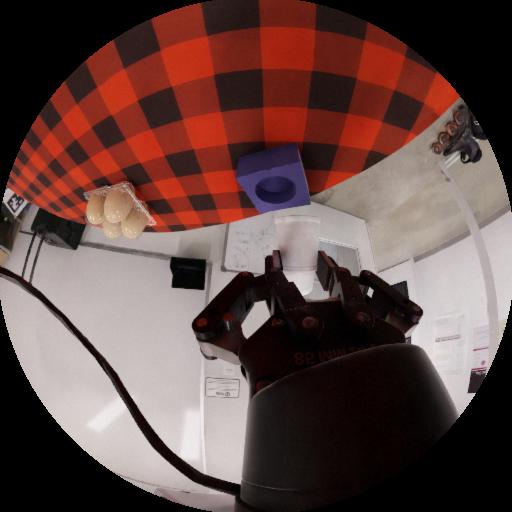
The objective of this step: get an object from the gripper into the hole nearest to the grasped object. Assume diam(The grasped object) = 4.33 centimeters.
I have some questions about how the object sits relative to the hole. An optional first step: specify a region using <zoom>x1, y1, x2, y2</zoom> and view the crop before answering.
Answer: <zoom>210, 140, 400, 330</zoom>
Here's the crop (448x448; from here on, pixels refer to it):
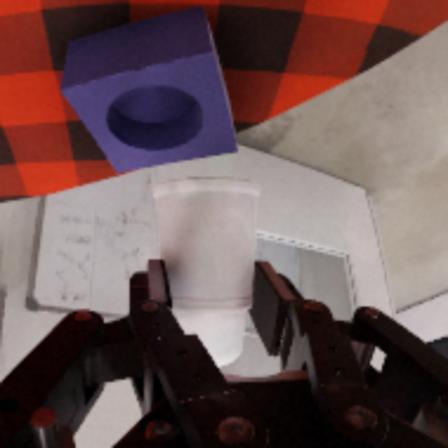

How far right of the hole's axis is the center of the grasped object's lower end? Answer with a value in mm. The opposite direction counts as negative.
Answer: 20.3

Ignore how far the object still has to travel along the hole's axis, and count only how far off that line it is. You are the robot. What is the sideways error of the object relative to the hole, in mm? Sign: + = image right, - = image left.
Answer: +20.3 mm

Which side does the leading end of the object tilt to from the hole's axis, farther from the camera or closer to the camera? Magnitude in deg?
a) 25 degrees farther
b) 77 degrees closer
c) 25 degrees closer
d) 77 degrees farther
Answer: c

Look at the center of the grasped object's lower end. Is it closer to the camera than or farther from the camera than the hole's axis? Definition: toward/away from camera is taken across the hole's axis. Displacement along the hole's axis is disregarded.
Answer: Closer

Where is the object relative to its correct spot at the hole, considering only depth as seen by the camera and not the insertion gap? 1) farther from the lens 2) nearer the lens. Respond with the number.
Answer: 2
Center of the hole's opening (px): [155, 120]
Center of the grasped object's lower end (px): [206, 185]
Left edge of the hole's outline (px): [107, 124]
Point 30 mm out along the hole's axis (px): [156, 172]
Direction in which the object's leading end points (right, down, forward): [-0.01, -1.00, -0.05]
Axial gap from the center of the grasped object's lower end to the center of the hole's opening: 40.6 mm
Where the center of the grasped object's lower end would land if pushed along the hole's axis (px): [198, 113]
